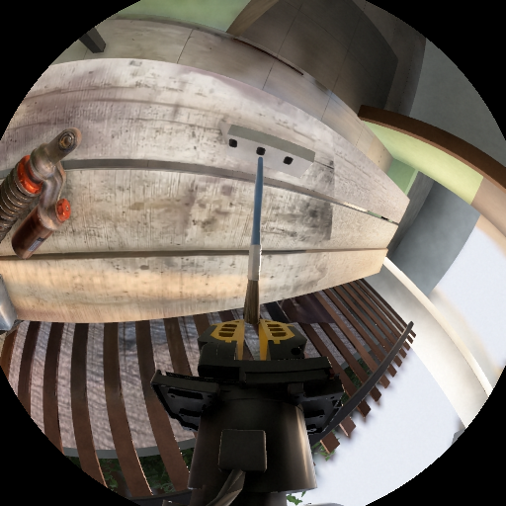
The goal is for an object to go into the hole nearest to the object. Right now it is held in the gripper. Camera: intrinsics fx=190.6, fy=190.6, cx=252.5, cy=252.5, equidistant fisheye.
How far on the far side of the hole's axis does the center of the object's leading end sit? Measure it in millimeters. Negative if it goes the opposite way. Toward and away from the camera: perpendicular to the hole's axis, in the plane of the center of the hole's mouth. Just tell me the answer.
-1
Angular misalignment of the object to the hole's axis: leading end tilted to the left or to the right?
Left
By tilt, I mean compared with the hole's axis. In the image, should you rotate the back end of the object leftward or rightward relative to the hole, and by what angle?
Leftward, 12.2°
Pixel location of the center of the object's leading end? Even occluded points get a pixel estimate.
[260, 157]
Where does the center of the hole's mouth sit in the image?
[260, 151]
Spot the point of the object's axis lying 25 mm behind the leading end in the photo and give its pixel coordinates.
[259, 175]
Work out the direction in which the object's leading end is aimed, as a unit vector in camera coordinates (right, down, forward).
[0.06, -0.99, 0.10]
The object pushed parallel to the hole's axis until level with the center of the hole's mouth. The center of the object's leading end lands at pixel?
[262, 151]
